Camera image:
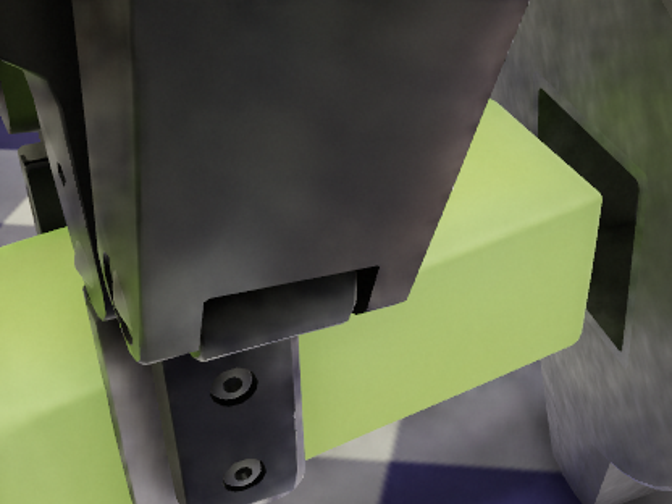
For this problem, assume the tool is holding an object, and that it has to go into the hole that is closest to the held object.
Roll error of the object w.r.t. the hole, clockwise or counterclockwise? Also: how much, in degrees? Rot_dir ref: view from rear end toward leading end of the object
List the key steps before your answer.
Across its leading end, its midline runs from (539, 283) to (550, 140)
Matched to the hole, that would run from (543, 288) to (545, 136)
So it's rolled about 6° clockwise
Answer: 6° clockwise

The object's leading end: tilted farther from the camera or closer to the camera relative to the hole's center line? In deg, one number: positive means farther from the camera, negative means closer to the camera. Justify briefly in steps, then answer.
If it were straight, the object would be seen about 69° from end-on
It's seen about 62° from end-on
Its rear end leans 69 - 62 = 7° closer to the camera, so its leading end points farther from the camera
Answer: 7

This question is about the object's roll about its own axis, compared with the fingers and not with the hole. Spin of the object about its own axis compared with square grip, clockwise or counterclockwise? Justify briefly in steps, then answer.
Across its leading end, its midline runs from (539, 283) to (550, 140)
Square in the fingers, that would run from (543, 287) to (545, 136)
So it's rolled about 5° clockwise
Answer: clockwise

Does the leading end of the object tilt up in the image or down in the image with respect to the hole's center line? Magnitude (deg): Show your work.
Leading end at (544, 217)
50 mm back along its center line: (256, 324)
If it were straight, that would be at (240, 292)
The difference has a component of 34.2 px down in the image
At about 6.87 px/mm, that's 34.2 / 6.87 = 5.0 mm
Its rear end leans asin(5.0 / 50) = 6° that way, so its leading end points up in the image
Answer: 6° up

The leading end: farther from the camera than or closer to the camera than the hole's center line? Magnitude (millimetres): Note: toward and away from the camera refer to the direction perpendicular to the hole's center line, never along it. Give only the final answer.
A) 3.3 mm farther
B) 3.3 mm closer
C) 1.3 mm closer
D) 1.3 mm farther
D

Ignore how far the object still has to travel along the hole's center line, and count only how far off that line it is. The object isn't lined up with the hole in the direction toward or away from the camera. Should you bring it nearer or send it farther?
Nearer
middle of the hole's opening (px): (580, 218)
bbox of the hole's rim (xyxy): [536, 82, 639, 356]
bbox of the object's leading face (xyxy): [493, 92, 609, 336]
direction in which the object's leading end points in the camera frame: [0.84, -0.38, 0.39]
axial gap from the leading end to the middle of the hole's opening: 5.7 mm
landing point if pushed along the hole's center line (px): (575, 209)
